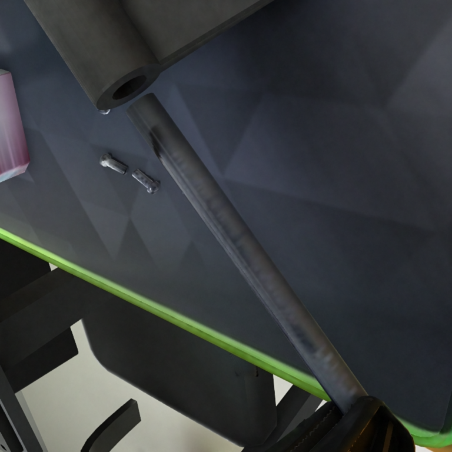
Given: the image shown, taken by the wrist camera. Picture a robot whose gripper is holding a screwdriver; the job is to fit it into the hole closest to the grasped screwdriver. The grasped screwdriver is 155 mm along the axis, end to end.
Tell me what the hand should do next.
Tilt the screwdriver's back end 2° to the left, pivoting on its leading end. Shift the screwdriver 0.005 m nearer to the camera. Then slide it straight in.

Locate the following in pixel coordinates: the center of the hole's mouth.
(129, 87)

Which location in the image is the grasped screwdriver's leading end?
(139, 103)

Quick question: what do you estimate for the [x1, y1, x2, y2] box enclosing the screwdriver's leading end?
[125, 92, 153, 113]

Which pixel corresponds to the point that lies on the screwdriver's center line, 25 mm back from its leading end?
(209, 201)

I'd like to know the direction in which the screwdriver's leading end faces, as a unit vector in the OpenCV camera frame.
[-0.58, -0.81, -0.05]

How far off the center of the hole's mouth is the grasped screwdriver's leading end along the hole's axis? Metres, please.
0.002 m

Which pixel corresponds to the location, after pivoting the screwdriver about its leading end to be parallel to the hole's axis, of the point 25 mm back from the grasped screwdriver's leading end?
(206, 203)

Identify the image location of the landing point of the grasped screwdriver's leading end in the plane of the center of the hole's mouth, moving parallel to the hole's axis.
(133, 93)

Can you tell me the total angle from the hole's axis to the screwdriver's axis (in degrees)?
2°
